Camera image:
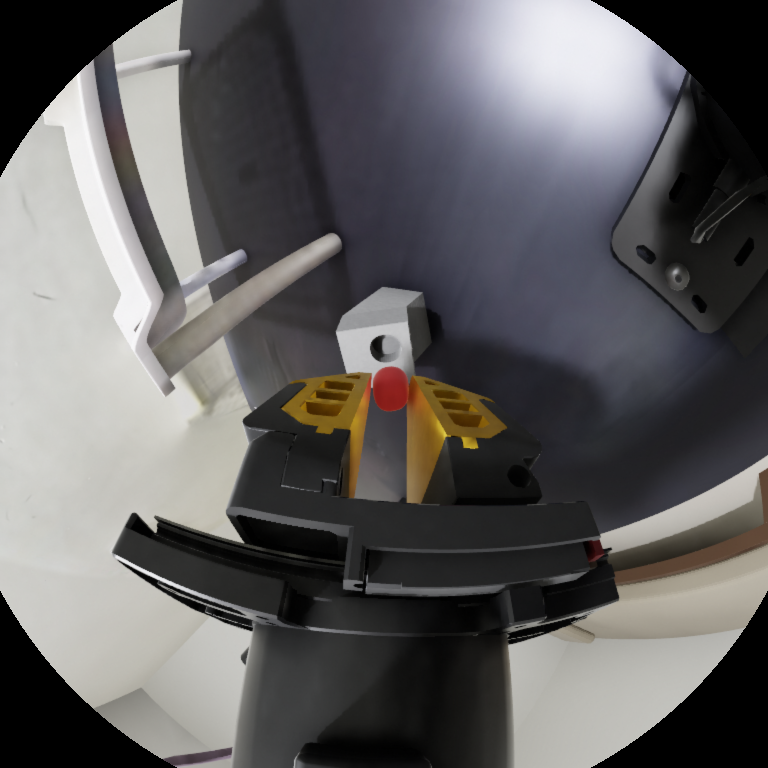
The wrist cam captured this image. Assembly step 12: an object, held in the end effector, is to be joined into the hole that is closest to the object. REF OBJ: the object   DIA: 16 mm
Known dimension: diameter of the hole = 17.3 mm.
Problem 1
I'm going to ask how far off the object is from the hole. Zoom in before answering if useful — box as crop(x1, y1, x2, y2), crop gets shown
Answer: crop(340, 320, 450, 430)
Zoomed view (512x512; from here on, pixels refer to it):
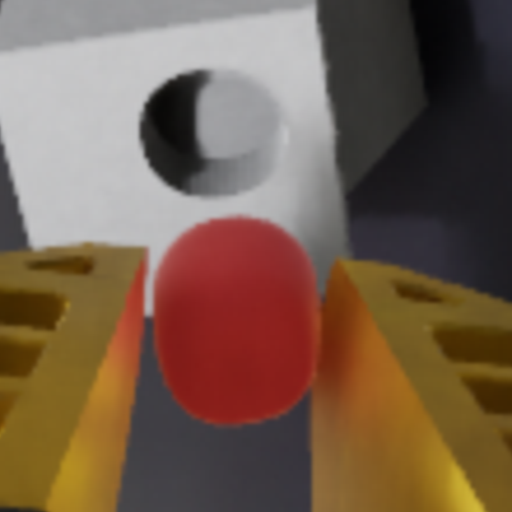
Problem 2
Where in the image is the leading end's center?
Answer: [235, 290]
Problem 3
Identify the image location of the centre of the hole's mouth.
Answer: [213, 134]
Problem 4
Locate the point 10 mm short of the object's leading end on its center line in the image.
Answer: [236, 333]
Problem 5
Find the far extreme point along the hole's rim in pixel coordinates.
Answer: [211, 199]
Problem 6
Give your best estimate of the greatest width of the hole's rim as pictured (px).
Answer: 148
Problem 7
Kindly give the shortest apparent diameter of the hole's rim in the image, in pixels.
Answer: 129
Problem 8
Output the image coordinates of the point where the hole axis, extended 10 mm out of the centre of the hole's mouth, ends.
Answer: [210, 175]
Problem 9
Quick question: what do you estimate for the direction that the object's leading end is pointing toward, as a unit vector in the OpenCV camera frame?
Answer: [0.01, -0.39, 0.92]
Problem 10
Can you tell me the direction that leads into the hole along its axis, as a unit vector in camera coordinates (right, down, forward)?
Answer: [0.03, -0.56, 0.83]
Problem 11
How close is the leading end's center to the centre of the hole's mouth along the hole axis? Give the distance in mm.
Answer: 34 mm
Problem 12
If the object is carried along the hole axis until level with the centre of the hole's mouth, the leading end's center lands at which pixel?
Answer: [238, 132]
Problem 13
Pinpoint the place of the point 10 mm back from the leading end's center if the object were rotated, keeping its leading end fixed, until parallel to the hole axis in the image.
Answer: [234, 351]
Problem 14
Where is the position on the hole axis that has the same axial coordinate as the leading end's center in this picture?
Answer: [204, 293]
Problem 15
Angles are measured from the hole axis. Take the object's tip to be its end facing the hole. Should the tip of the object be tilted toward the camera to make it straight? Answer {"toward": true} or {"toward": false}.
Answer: {"toward": true}
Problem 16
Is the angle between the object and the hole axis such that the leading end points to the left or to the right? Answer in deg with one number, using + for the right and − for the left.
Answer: -1
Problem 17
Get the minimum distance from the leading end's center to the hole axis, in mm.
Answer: 3
